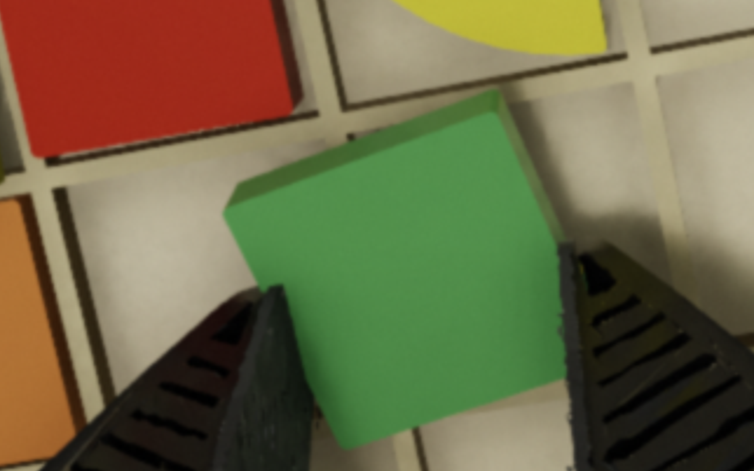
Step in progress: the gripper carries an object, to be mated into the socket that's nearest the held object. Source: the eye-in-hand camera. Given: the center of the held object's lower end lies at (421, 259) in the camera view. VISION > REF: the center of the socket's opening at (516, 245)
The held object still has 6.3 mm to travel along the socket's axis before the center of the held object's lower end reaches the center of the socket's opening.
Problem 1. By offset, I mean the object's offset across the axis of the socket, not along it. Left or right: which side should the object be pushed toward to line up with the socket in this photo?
right

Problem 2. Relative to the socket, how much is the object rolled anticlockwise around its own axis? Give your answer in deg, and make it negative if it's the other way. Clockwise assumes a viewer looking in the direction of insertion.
10

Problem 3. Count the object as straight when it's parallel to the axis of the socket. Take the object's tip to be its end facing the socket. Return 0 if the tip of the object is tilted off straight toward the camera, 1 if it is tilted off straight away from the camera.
0

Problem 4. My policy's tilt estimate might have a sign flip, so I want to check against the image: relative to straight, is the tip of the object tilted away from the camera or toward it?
The tip is tilted toward the camera.

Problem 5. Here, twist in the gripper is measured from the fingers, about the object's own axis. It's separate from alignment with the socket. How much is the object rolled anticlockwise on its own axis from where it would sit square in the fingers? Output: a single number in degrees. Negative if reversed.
12

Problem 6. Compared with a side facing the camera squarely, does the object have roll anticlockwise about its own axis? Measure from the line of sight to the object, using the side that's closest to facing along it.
yes
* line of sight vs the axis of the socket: 21°
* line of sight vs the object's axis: 31°
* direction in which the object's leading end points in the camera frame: [0.06, -0.26, 0.96]
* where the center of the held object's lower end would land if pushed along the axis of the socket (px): (430, 234)
